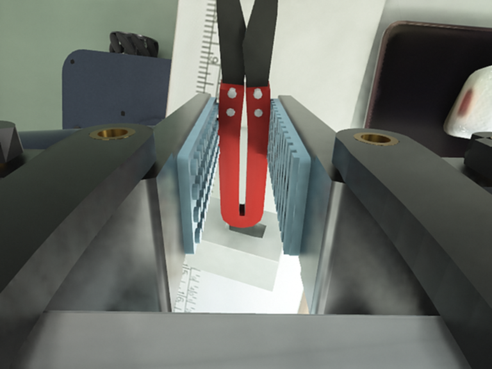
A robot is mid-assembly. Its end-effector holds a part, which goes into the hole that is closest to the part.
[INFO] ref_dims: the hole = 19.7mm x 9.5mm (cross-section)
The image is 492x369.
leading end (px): [241, 221]
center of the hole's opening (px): [245, 226]
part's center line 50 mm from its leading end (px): [244, 129]
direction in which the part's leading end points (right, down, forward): [-0.03, 0.76, 0.65]
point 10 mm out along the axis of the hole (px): [246, 212]
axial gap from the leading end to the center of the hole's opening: 7.7 mm
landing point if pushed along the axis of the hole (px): [240, 232]
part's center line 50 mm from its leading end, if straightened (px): [248, 129]

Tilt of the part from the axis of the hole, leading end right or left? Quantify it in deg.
right, 2°

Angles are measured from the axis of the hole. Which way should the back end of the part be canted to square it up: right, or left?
It should be canted right.

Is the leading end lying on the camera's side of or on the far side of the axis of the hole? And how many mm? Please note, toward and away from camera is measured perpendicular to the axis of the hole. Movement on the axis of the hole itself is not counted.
camera's side, 3.7 mm

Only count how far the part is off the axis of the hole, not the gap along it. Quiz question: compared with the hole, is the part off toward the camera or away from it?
Toward it

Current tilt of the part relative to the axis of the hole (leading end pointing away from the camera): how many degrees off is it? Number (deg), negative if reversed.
0

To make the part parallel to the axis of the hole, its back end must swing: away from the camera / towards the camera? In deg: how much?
0°

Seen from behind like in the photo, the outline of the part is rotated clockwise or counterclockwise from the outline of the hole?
counterclockwise

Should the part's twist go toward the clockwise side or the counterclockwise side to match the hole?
clockwise
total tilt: 2°
